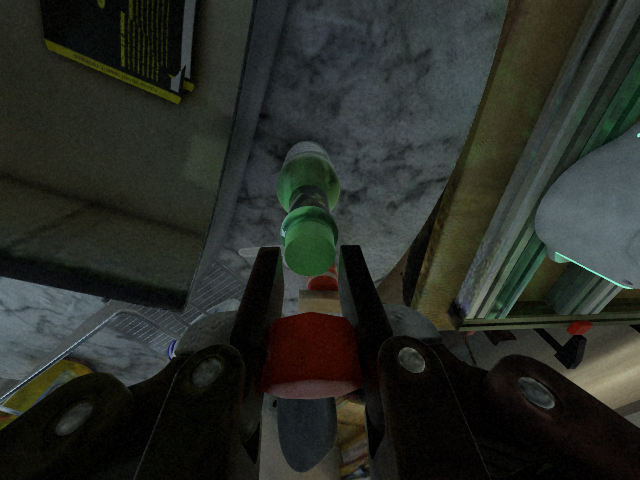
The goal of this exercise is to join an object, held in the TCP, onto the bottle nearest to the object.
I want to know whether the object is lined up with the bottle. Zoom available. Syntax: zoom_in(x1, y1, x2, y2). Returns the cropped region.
zoom_in(180, 130, 440, 390)
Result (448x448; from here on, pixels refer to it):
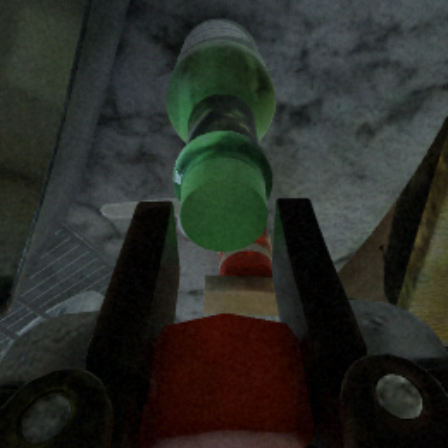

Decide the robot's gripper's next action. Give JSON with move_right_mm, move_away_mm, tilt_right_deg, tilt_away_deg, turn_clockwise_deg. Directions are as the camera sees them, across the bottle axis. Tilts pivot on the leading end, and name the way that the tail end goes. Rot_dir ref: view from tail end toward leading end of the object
{"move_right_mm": 0.1, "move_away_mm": 1.6, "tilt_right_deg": 1, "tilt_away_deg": -15, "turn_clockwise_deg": 0}

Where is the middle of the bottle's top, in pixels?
x=224, y=218

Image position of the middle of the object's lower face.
x=226, y=348

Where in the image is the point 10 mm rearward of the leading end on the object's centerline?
x=227, y=420

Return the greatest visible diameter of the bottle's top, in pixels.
89

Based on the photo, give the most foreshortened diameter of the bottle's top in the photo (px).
73

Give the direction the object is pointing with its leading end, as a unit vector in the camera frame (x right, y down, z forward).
[-0.04, -0.72, 0.69]

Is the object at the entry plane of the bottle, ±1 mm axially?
no

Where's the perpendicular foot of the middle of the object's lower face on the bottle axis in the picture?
x=227, y=354

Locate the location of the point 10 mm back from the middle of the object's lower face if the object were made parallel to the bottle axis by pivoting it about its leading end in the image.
x=228, y=412
